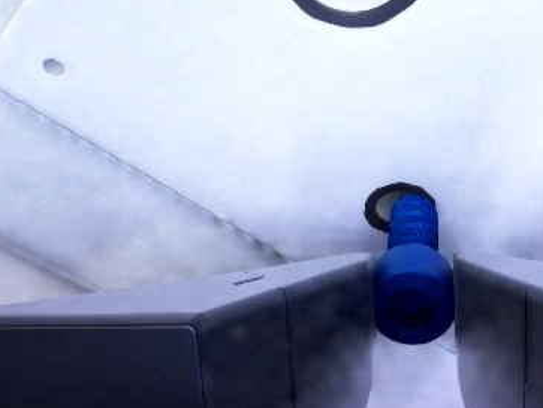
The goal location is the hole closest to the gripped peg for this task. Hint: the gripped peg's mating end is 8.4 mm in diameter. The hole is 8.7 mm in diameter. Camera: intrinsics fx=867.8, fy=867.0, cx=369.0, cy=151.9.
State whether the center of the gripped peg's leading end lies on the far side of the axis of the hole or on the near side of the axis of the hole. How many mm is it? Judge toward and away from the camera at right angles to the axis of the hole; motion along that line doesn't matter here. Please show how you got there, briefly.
Leading end at [413, 214], hole at [399, 209]
Gap along the axis ≈ 3.8 mm
Pushed straight in, it lands at [413, 199]
Its miss has a component of 9.6 px to the near side
Scale that way ≈ 4.11 px/mm
Offset = 9.6 / 4.11 = 2.3 mm
Final answer: near side, 2.3 mm
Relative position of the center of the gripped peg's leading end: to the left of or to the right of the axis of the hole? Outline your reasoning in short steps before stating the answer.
Leading end at [413, 214], hole at [399, 209]
Gap along the axis ≈ 3.8 mm
Pushed straight in, it lands at [413, 199]
Its miss has a component of 14.0 px right
Scale that way ≈ 5.63 px/mm
Offset = 14.0 / 5.63 = 2.5 mm
Final answer: right
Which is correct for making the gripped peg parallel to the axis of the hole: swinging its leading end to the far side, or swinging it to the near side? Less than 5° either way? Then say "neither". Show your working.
If it were straight, the gripped peg would be seen about 44° from end-on
It's seen about 27° from end-on
Its back end leans 44 - 27 = 17° to the near side, so its leading end points to the far side
Final answer: near side
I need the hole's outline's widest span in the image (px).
49 px
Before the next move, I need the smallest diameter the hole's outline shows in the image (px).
36 px
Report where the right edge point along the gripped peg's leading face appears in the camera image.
[437, 214]
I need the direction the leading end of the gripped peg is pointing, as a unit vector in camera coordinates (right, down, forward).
[0.04, -0.40, 0.92]
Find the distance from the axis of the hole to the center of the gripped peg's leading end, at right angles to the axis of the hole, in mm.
3.4 mm
